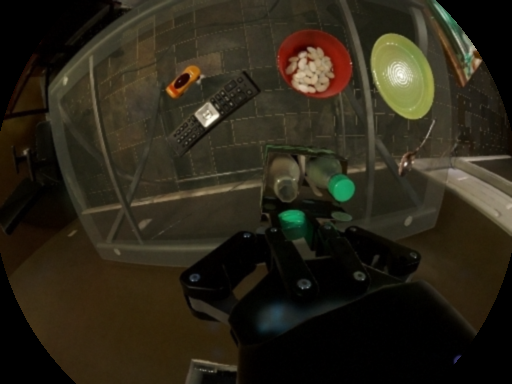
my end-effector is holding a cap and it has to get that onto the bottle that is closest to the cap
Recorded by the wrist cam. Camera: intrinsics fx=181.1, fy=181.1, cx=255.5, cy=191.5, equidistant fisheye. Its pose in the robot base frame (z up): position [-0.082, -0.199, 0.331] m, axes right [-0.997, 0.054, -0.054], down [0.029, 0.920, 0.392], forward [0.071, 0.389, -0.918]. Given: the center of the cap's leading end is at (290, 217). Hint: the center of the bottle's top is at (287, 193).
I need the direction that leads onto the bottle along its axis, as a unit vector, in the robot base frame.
[0.00, 0.00, -1.00]

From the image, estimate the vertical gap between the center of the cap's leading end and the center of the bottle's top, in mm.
28.4

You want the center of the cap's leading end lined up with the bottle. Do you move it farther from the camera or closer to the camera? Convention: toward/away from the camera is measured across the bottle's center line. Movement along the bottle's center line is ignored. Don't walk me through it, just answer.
closer

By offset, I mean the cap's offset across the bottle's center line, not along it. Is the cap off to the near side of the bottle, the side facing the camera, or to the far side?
far

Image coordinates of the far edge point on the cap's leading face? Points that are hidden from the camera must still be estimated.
(292, 224)

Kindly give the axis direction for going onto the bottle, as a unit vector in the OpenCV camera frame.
[0.05, -0.39, 0.92]

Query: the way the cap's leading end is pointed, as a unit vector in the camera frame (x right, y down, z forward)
[0.00, -0.77, 0.64]

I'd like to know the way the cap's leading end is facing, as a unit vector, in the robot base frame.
[0.03, -0.45, -0.89]

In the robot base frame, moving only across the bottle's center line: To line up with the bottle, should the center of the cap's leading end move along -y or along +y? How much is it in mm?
11.1 mm -y

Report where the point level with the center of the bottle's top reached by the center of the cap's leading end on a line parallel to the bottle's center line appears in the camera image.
(287, 203)

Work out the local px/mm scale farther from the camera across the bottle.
0.9

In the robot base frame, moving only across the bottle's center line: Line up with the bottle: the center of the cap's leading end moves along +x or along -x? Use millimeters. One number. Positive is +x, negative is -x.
0.2

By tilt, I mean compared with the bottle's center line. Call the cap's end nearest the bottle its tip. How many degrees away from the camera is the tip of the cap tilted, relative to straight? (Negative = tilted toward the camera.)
-27°

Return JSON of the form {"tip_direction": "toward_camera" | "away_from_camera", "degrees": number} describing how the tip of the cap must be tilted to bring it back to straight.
{"tip_direction": "away_from_camera", "degrees": 27}

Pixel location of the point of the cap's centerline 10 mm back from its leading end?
(291, 227)

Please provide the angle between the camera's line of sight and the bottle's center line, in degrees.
24

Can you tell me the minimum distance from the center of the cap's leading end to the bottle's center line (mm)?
11.1
